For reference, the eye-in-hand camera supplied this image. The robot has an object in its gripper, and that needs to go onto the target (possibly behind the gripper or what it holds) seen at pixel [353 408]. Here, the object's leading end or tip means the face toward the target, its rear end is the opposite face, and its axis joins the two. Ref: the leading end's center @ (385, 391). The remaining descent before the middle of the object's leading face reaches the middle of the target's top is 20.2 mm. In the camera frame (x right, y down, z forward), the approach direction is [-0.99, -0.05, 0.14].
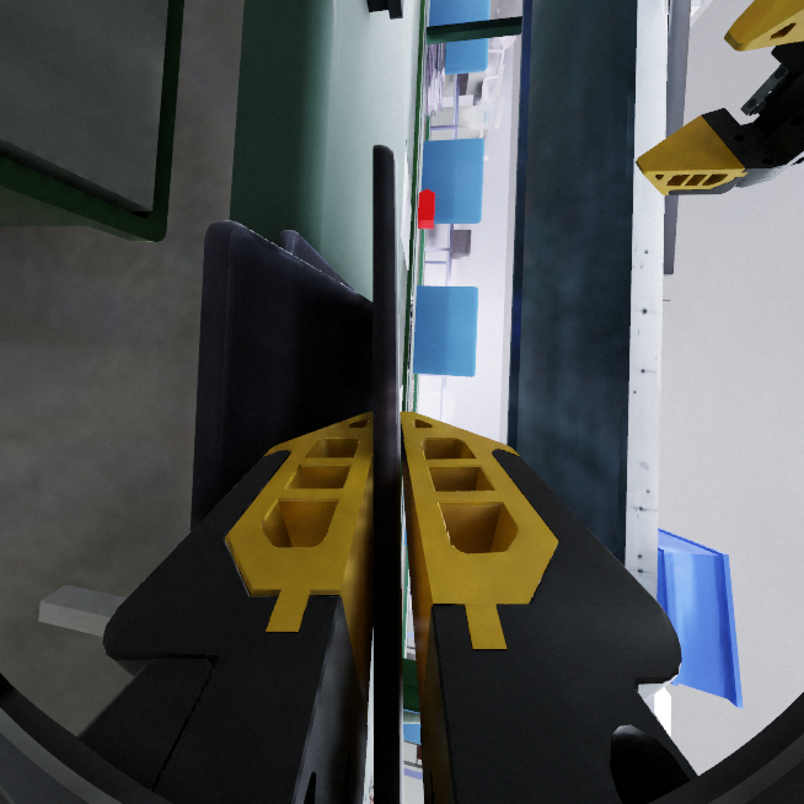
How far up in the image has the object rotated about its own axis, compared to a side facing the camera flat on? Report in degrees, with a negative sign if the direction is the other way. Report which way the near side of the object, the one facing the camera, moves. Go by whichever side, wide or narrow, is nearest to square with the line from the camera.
-6

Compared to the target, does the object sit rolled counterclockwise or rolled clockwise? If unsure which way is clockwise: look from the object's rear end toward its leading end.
clockwise

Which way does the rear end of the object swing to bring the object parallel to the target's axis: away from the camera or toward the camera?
toward

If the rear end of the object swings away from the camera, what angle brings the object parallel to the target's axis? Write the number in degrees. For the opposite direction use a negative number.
-7
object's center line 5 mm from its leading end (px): (392, 391)
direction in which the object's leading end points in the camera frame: [-1.00, 0.01, 0.01]
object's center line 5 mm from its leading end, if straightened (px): (392, 392)
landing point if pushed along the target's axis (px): (355, 389)
